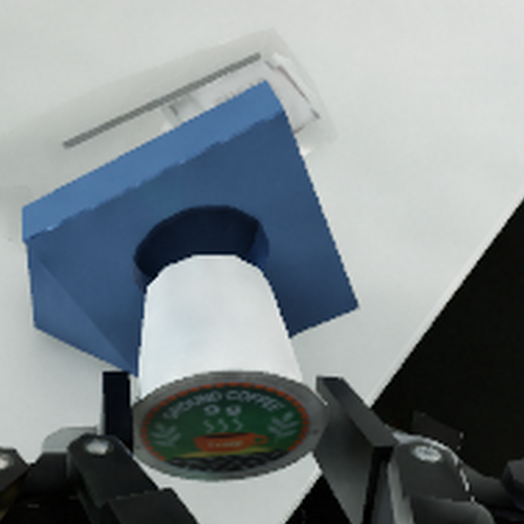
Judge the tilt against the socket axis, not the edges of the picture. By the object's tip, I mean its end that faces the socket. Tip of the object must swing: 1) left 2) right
1
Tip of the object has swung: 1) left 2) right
2
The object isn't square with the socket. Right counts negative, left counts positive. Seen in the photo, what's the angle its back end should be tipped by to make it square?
-7°
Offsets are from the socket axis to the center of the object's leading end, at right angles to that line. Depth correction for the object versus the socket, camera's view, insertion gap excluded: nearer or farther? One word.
nearer
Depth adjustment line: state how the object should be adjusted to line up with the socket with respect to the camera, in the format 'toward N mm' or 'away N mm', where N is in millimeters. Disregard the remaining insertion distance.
toward 12 mm
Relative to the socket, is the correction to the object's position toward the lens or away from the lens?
Toward the lens
